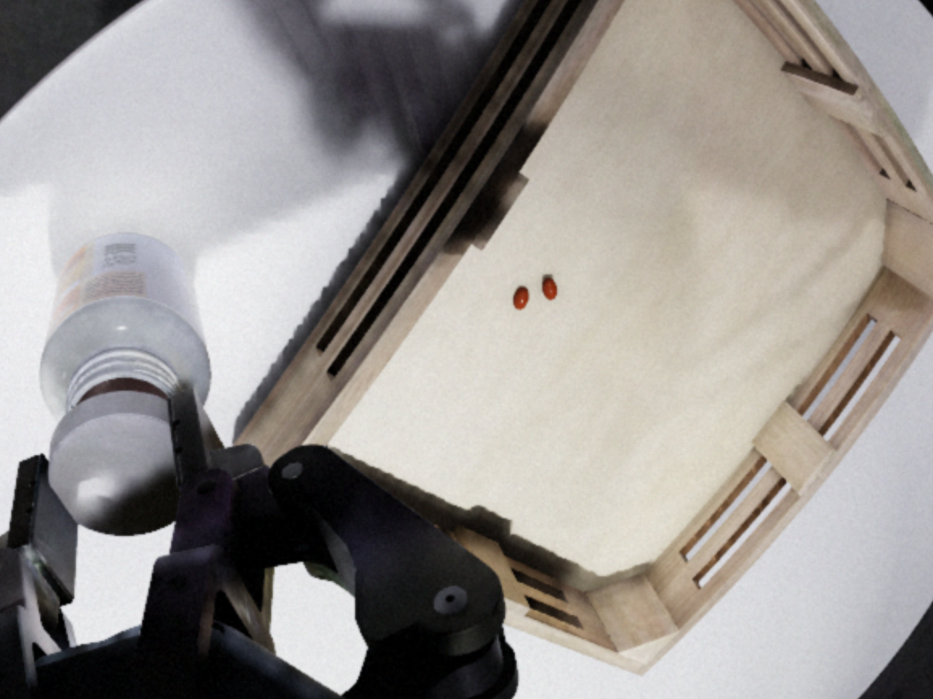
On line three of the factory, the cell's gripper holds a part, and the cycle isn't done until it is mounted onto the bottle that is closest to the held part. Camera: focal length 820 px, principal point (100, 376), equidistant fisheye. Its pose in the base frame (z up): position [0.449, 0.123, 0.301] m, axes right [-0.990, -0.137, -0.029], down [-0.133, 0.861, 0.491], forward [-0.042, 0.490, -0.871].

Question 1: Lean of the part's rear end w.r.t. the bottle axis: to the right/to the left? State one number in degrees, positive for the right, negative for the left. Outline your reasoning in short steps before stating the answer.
Leading end at (124, 454)
10 mm back along its center line: (125, 477)
If it were straight, that would be at (124, 476)
The difference has a component of 0.8 px to the right
At about 3.93 px/mm, that's 0.8 / 3.93 = 0.2 mm
Its rear end leans asin(0.2 / 10) = 1° that way, so its leading end points to the left
Answer: 1

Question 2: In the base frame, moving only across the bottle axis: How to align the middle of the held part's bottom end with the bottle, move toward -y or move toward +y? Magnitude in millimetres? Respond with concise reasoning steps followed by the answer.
Move to the right ≈ 0.0 mm, along [-0.99, -0.15, 0.00]
Move away from the viewer ≈ 7.5 mm, along [-0.15, 0.99, 0.00]
y: 0.0 × -0.15 + 7.5 × 0.99 = 7.4 mm
Answer: +y, 7.4 mm

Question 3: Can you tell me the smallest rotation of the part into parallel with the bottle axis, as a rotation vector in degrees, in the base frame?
[1, 1, 0]

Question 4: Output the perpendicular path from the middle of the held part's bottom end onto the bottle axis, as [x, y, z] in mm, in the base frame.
[-1.1, 7.4, 0.0]

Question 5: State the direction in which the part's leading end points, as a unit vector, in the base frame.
[0.02, -0.02, -1.00]

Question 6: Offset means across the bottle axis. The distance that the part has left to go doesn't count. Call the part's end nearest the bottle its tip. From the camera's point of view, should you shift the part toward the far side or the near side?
The far side

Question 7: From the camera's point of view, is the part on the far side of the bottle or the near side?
The near side

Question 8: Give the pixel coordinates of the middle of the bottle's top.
(125, 423)

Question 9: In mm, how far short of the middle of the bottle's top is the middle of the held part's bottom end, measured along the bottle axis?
26.9 mm

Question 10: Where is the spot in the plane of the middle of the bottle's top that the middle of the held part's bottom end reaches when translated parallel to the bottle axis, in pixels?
(125, 401)
